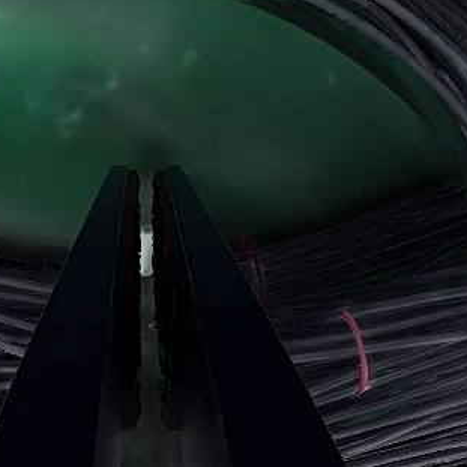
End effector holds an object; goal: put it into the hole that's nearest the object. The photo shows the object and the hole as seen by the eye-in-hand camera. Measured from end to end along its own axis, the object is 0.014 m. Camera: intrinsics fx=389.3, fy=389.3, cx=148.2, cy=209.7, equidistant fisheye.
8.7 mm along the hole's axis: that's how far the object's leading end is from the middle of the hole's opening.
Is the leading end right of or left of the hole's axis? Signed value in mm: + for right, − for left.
-4
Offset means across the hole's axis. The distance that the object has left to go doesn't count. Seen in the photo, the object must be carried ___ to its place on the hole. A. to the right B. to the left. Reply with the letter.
A
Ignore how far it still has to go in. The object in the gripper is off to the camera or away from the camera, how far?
Away from the camera, 9 mm.
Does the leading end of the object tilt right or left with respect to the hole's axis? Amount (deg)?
0°
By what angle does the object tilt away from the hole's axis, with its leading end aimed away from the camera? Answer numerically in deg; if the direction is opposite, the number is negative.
-6
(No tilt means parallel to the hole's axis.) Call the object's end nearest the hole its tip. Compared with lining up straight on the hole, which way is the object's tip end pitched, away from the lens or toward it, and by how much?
Toward the lens, 6°
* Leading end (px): (144, 277)
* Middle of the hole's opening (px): (158, 327)
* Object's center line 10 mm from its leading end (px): (145, 241)
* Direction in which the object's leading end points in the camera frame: [-0.02, 0.93, 0.36]
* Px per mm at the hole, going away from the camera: 2.8
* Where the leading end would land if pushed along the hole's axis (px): (144, 303)
